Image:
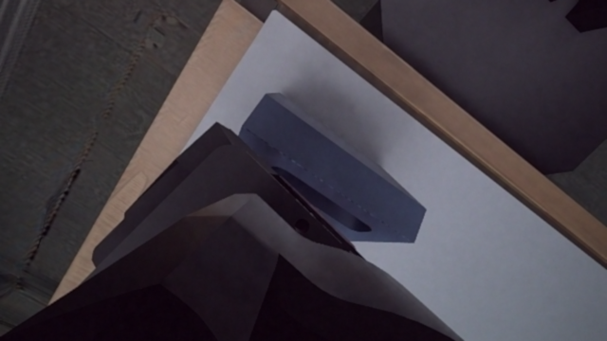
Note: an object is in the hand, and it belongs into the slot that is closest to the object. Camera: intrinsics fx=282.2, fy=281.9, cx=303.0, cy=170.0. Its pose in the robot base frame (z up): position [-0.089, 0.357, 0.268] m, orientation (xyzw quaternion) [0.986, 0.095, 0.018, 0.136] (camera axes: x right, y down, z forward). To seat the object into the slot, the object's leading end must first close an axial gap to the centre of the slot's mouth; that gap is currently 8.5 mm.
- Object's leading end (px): (313, 212)
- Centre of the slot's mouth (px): (319, 201)
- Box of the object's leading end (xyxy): [270, 171, 360, 249]
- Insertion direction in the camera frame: [0.47, -0.80, 0.36]
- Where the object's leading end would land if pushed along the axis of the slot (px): (319, 201)
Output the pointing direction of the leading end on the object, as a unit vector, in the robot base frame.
[0.49, 0.62, -0.62]
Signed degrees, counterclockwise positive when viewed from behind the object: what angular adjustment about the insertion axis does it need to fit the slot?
-2
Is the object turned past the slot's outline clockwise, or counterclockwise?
counterclockwise
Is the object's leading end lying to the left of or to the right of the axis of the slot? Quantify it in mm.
0 mm
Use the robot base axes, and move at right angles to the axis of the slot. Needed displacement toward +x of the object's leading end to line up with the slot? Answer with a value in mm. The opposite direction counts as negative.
0
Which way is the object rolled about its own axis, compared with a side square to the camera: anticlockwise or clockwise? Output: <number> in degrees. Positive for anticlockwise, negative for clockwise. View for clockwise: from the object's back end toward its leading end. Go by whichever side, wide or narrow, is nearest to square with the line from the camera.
-12
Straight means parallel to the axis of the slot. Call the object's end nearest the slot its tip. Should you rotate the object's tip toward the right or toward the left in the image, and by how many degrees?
Toward the left, 9°
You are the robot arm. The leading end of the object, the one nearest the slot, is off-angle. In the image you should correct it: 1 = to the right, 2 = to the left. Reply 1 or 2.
2
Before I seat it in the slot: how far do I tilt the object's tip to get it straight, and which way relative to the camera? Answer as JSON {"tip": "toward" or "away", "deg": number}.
{"tip": "toward", "deg": 8}
